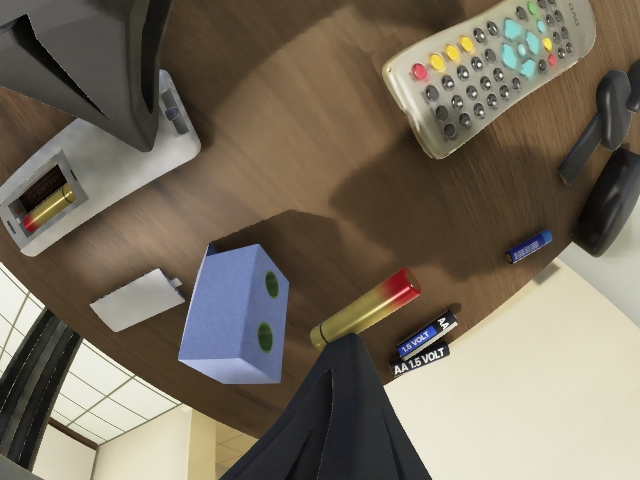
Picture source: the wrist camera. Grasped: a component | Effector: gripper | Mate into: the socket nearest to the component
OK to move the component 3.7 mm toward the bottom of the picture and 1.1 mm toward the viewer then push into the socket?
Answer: No. That move goes the wrong way. Tilt the component's tail end 19° toward the bottom of the picture and 21° away from the viewer, pivoting on its leading end. Shift the component 3.7 mm toward the top of the picture and 1.1 mm toward the viewer. Then push it straight in.
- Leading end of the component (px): (318,341)
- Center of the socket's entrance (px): (265,337)
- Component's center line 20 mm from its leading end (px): (356,317)
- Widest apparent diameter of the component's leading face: 26 px
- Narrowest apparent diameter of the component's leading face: 16 px
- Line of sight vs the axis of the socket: 61°
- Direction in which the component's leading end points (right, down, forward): [-0.68, 0.59, 0.45]
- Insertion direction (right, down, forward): [-0.94, 0.22, 0.27]
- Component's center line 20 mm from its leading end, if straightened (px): (369,333)
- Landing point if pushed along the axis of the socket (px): (267,346)
